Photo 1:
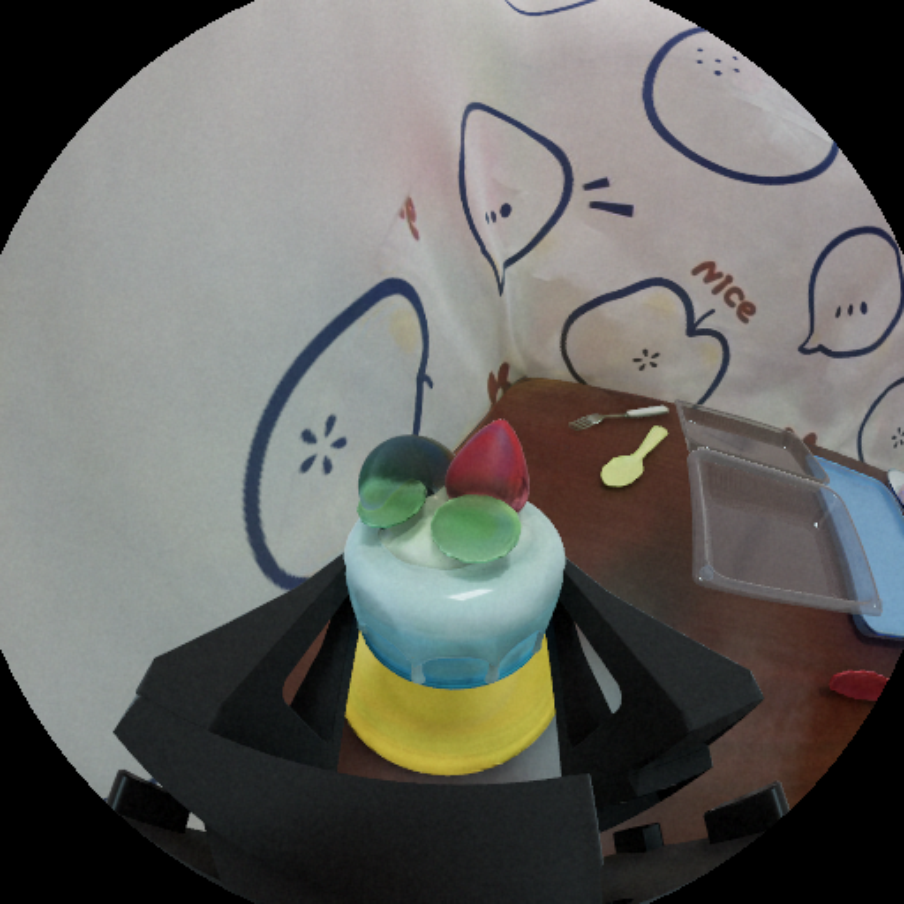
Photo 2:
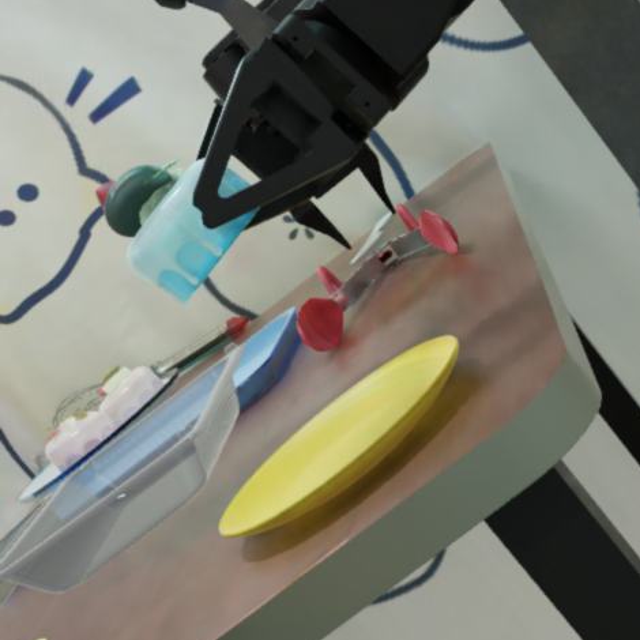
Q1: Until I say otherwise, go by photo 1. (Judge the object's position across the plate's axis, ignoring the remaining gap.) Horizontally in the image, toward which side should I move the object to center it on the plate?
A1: The left.

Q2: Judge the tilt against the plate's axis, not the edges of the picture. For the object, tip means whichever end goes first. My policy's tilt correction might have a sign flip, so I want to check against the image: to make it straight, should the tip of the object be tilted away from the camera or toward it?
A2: The tip should be tilted away from the camera.

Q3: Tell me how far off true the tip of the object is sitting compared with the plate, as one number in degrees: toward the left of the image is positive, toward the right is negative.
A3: 7°

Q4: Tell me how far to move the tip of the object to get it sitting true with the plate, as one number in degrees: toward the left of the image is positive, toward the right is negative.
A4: -7°

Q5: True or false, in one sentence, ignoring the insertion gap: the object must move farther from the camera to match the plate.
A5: True, it must move farther from the camera.

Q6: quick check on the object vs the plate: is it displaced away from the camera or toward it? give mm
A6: toward the camera, 19 mm
